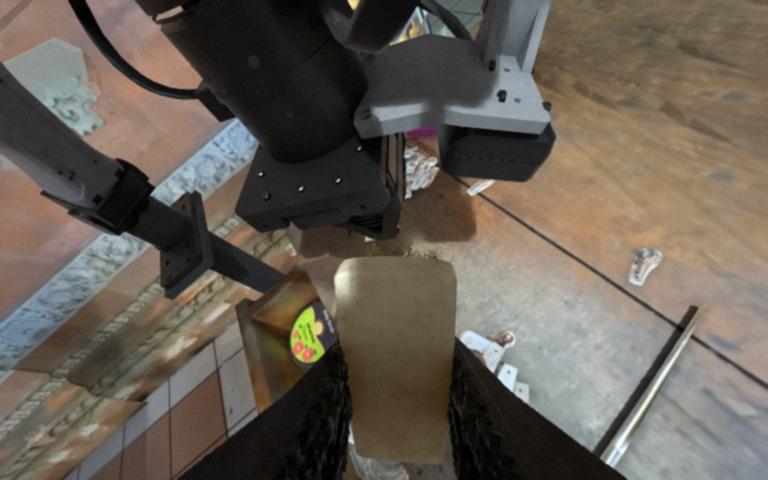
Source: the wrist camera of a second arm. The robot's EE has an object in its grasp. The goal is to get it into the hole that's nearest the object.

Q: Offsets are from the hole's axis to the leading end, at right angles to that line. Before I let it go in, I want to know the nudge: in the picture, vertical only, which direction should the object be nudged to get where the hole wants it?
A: Up
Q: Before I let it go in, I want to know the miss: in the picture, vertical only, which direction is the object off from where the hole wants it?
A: Down
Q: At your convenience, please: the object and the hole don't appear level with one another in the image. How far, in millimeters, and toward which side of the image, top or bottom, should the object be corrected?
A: Toward the top, 8 mm
